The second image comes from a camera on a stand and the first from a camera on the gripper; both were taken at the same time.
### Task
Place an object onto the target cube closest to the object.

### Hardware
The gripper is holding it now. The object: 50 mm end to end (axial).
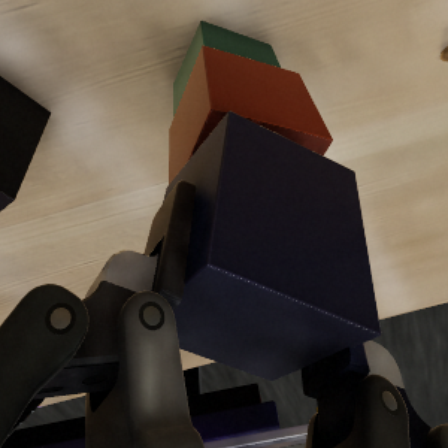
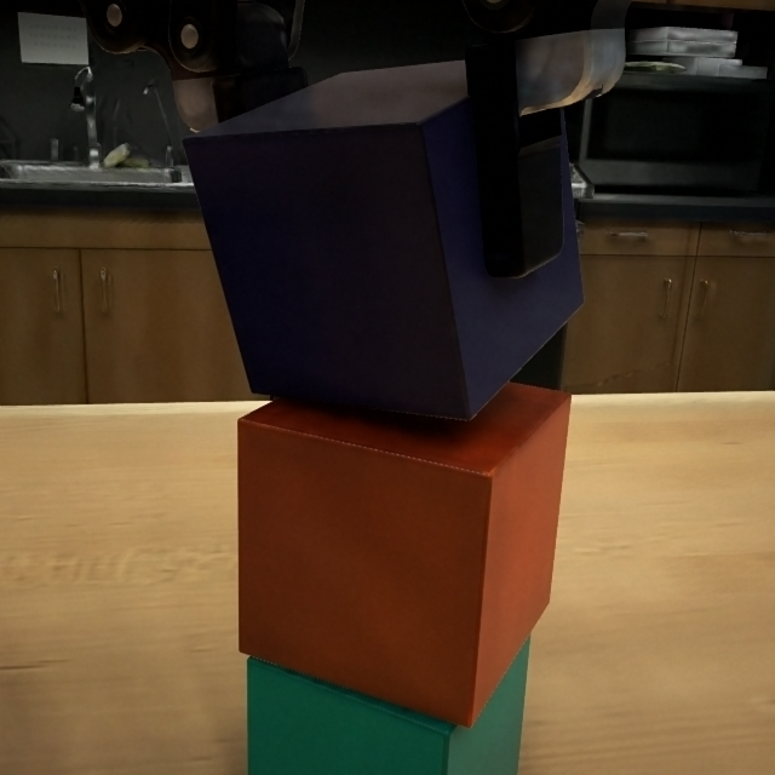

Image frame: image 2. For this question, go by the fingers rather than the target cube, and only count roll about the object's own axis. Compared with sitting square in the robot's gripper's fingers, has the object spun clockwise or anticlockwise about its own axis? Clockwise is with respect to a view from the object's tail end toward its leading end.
clockwise
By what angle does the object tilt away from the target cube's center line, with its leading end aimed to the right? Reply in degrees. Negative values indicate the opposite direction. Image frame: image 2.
13.1
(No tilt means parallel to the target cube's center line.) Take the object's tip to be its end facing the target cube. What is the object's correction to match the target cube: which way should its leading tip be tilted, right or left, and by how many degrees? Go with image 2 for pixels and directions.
Left, 13.1 degrees
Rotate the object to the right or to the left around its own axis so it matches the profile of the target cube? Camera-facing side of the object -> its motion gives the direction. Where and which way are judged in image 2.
right
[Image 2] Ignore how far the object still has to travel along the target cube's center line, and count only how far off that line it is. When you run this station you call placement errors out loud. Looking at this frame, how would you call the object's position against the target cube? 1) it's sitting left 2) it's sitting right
2
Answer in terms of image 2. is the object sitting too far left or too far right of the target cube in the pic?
too far right
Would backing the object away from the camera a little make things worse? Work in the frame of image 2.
Yes
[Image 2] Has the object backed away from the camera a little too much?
Yes
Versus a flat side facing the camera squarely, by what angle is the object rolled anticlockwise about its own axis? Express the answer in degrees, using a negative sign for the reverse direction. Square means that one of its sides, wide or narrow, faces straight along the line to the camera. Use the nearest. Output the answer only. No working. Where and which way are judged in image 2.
-35.2
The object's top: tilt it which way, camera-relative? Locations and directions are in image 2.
Away from the camera.
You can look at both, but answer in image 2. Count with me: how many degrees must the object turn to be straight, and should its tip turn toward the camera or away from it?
8.1 degrees, toward the camera.
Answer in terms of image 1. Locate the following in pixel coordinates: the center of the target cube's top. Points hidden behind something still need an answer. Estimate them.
x=248, y=175
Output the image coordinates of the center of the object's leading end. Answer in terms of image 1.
x=255, y=179
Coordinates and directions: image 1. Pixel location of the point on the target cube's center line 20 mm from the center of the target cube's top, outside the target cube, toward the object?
x=258, y=216
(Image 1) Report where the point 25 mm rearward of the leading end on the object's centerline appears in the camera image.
x=250, y=244
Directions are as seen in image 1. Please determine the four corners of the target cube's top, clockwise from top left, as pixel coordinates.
x=210, y=108, x=335, y=140, x=280, y=229, x=166, y=208
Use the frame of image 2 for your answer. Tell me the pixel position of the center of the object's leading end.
x=421, y=348
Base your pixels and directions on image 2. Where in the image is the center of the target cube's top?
x=414, y=404
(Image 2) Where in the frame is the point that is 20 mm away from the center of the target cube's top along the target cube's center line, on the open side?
x=420, y=304
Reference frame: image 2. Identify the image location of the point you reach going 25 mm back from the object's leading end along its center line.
x=398, y=228
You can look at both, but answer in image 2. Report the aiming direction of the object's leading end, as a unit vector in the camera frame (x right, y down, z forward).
[0.19, 0.88, 0.43]
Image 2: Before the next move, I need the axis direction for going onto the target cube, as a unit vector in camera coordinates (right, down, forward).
[-0.05, 0.95, 0.31]
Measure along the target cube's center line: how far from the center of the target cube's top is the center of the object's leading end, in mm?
9.4 mm
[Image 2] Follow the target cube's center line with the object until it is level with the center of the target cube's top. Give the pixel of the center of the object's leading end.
x=418, y=393
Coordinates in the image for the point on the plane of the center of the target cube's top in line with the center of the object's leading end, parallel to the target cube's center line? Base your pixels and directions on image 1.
x=250, y=161
